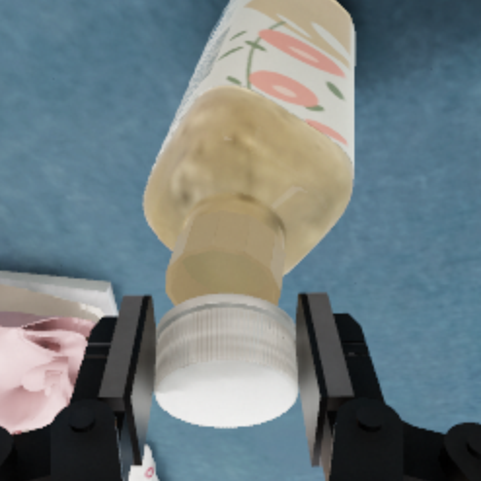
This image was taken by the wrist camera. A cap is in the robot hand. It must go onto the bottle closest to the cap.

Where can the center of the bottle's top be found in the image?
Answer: (221, 291)
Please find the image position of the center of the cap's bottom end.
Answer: (225, 336)
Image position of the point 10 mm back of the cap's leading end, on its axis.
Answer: (225, 368)
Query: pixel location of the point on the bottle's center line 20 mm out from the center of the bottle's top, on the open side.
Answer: (209, 346)
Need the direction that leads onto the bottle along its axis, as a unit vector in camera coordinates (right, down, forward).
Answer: [0.18, -0.70, 0.69]
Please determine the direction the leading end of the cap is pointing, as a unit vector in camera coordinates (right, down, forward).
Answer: [0.02, -0.79, 0.61]
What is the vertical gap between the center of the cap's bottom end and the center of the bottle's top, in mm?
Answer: 10.1 mm
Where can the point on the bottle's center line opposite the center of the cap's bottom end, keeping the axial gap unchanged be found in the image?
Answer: (215, 318)
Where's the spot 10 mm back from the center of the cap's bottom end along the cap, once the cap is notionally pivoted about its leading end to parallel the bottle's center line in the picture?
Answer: (219, 365)
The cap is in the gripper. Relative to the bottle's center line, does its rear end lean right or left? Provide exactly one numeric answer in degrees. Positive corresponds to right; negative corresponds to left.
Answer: 10
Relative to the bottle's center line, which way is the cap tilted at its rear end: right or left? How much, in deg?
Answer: Right, 10°
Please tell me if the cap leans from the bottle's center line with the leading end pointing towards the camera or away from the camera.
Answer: Towards
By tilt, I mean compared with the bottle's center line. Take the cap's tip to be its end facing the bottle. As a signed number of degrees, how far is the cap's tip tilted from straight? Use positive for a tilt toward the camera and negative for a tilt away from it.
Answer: +6°
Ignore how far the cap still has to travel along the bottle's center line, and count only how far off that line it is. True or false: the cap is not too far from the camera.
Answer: False
